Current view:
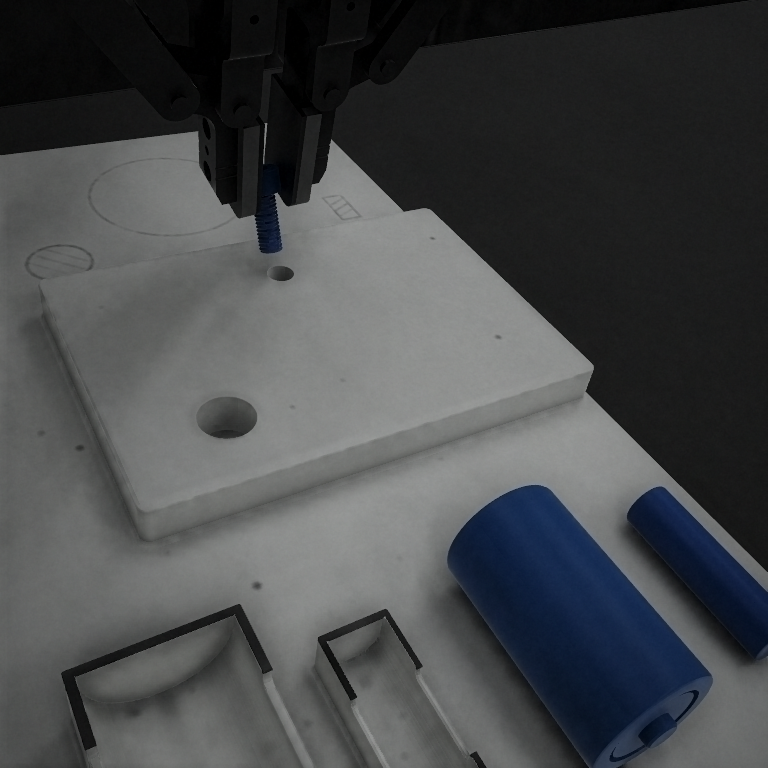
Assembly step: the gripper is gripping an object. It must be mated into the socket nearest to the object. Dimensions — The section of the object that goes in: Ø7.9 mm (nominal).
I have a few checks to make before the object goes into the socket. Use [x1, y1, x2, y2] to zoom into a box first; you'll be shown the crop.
[200, 160, 370, 330]
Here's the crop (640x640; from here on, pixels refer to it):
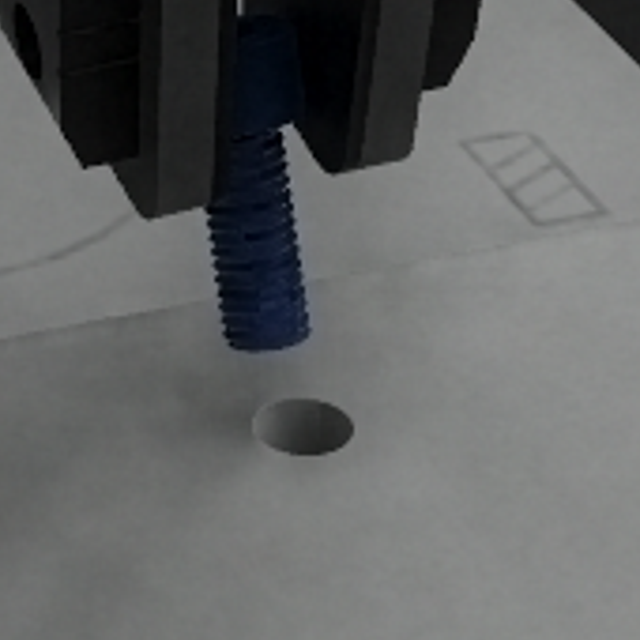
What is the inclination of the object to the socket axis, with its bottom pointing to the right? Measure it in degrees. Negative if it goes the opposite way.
10
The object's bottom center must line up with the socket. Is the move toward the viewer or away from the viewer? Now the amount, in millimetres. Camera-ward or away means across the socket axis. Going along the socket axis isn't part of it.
Toward, 2.0 mm
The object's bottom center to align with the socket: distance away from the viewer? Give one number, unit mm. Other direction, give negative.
-2.0
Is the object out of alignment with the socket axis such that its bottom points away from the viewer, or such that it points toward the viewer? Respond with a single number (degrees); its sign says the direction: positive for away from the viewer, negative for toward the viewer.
-16
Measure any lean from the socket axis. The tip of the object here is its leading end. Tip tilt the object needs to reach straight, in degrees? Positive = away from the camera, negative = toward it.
+16°
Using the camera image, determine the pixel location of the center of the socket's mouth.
[303, 425]
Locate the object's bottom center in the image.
[267, 338]
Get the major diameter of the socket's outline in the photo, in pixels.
99 px
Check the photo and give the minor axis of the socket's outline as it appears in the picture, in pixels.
56 px
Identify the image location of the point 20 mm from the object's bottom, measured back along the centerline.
[236, 119]
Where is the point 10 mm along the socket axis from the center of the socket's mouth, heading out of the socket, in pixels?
[308, 333]
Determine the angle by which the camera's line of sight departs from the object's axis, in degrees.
73°
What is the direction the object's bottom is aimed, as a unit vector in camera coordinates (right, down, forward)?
[0.08, 0.89, 0.45]
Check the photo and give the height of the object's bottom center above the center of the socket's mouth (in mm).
7.9 mm
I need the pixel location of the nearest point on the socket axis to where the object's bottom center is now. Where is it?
[307, 353]
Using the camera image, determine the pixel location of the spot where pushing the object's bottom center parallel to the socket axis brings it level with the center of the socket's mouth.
[264, 410]
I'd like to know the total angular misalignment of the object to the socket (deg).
19°
